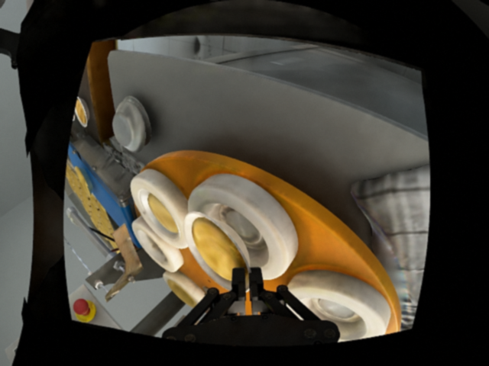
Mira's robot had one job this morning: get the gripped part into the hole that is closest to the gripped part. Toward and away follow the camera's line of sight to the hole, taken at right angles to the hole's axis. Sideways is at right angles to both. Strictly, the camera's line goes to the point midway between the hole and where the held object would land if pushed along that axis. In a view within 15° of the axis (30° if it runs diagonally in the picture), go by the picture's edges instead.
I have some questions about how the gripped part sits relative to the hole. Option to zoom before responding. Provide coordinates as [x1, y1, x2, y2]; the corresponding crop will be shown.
[140, 150, 300, 310]
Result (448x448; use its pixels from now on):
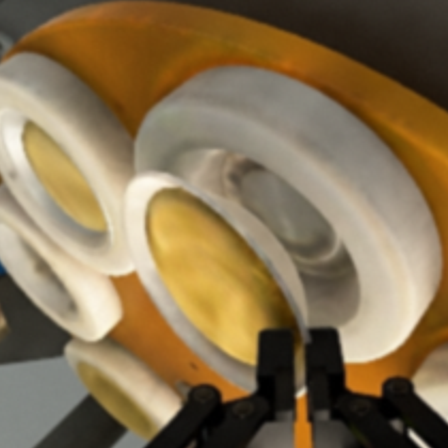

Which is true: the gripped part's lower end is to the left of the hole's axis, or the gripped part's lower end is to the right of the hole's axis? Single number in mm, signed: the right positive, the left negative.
0.6

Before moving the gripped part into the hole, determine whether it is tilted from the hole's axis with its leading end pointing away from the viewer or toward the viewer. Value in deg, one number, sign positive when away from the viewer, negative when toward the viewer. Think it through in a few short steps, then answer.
Leading end at (243, 266)
10 mm back along its center line: (218, 285)
If it were straight, that would be at (221, 288)
The difference has a component of 0.2 px toward the viewer
At about 1.53 px/mm, that's 0.2 / 1.53 = 0.1 mm
Its rear end leans asin(0.1 / 10) = 1° that way, so its leading end points away from the viewer
Answer: 1

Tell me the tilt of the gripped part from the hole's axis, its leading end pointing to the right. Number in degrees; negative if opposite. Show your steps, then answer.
Leading end at (243, 266)
10 mm back along its center line: (218, 285)
If it were straight, that would be at (221, 288)
The difference has a component of 4.8 px to the left
At about 3.61 px/mm, that's 4.8 / 3.61 = 1.3 mm
Its rear end leans asin(1.3 / 10) = 7° that way, so its leading end points to the right
Answer: 7

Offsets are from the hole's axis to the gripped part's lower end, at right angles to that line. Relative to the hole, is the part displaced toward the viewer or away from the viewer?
Toward the viewer
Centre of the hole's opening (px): (259, 247)
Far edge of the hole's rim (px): (224, 283)
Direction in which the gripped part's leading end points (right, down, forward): [0.66, -0.39, 0.64]
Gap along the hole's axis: 12.0 mm
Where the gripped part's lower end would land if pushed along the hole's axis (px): (268, 240)
